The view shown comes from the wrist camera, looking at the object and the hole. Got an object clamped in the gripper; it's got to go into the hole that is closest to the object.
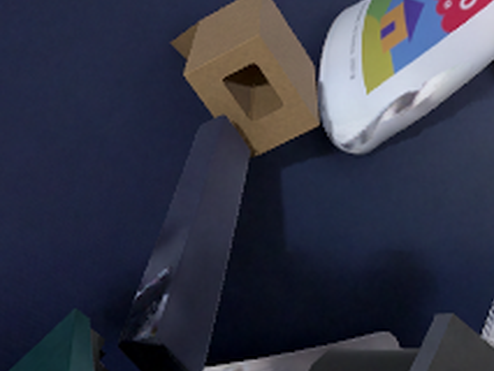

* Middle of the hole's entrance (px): (253, 92)
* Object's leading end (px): (225, 138)
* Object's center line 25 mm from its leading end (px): (212, 183)
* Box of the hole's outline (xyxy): [220, 61, 285, 122]
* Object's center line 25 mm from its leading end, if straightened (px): (217, 187)
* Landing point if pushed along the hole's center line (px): (227, 121)
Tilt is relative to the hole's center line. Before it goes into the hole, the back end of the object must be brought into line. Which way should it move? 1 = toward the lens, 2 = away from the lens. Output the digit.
2
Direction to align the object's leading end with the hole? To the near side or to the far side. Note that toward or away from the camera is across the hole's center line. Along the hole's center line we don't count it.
Near side
